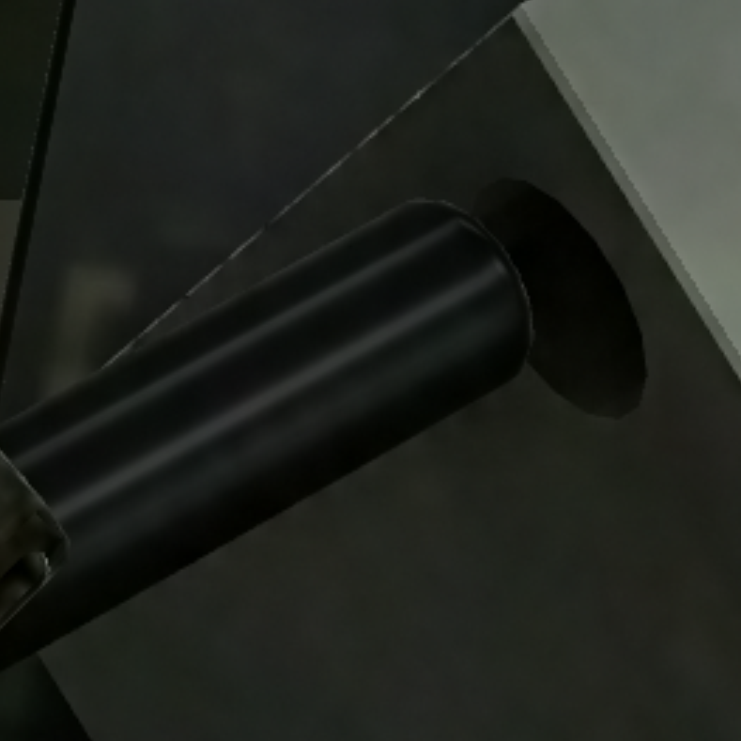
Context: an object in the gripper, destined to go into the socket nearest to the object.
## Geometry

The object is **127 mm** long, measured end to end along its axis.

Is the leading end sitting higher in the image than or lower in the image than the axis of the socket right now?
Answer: Higher
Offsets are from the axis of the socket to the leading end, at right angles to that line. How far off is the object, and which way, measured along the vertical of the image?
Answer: 3 mm toward the top
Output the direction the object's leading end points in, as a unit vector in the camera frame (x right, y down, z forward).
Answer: [0.74, -0.43, 0.52]
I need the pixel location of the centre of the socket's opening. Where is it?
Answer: (557, 298)
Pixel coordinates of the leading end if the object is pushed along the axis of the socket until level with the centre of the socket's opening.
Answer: (537, 247)
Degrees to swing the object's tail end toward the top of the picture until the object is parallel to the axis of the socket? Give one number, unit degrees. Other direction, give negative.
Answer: -1
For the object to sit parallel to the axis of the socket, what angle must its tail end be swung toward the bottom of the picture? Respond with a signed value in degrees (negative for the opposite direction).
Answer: 1
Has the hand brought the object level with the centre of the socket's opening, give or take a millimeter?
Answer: No
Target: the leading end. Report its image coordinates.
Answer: (480, 280)
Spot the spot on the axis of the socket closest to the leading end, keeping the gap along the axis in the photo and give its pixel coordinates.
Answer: (500, 331)
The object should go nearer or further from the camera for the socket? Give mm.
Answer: Further, 1 mm.
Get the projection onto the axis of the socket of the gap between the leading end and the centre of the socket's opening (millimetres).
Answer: 4
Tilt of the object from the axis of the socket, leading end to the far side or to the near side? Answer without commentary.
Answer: Far side
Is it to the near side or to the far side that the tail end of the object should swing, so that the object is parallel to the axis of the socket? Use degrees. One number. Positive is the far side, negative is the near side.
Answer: 2
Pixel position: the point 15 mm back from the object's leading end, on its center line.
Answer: (256, 406)
